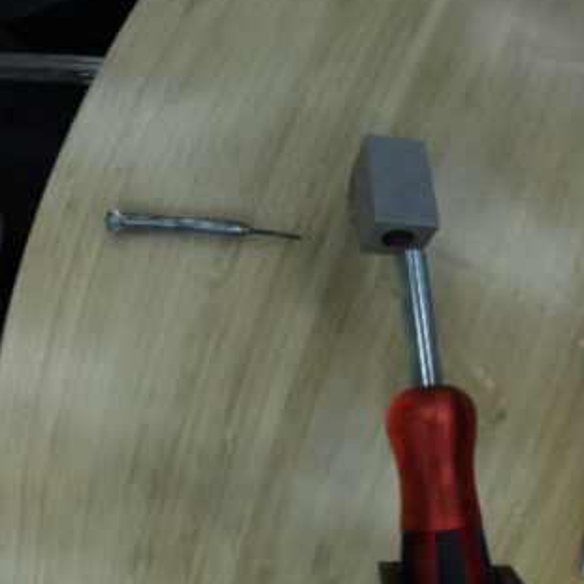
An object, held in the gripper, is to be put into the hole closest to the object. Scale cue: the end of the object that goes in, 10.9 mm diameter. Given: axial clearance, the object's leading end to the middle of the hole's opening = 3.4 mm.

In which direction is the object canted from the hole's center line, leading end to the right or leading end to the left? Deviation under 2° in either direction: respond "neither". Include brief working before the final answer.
Leading end at (409, 255)
50 mm back along its center line: (427, 395)
If it were straight, that would be at (425, 394)
The difference has a component of 1.7 px to the right
At about 3.16 px/mm, that's 1.7 / 3.16 = 0.5 mm
Its tail end leans asin(0.5 / 50) = 1° that way, so its leading end points to the left
=> neither

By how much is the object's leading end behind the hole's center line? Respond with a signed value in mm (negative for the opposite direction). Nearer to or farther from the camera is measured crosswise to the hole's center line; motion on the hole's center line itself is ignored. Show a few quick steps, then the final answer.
Leading end at (409, 255), hole at (397, 238)
Gap along the axis ≈ 3.4 mm
Pushed straight in, it lands at (408, 247)
Its miss has a component of 9.8 px away from the viewer
Scale that way ≈ 1.46 px/mm
Offset = 9.8 / 1.46 = 6.7 mm
=> 6.7
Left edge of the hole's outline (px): (380, 240)
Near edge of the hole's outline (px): (396, 229)
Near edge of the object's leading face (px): (408, 248)
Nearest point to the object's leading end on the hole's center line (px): (398, 247)
